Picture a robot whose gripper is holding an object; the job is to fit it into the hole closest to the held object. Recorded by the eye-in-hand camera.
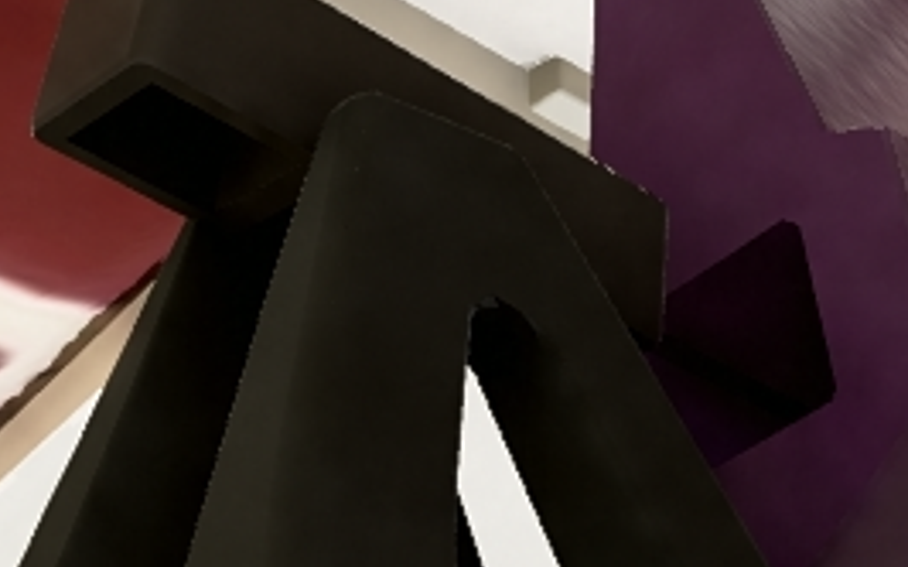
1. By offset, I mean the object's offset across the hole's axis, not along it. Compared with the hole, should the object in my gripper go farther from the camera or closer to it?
It should go closer to the camera.
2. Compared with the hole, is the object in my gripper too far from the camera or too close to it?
It's too far from the camera.
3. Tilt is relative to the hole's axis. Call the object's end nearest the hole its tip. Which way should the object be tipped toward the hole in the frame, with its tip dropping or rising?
rising
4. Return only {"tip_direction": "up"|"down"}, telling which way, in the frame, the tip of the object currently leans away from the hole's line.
{"tip_direction": "down"}
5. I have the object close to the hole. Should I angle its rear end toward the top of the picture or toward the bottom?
Bottom
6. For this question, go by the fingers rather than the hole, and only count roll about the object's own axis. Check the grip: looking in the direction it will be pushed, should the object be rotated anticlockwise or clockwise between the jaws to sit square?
It should be rotated anticlockwise between the jaws.
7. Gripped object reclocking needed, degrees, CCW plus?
+8°
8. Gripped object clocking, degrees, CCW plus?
-8°
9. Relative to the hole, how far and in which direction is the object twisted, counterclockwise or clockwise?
It's twisted 12° clockwise.
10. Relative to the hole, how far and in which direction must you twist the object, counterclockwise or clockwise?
Twist it 12° counterclockwise.
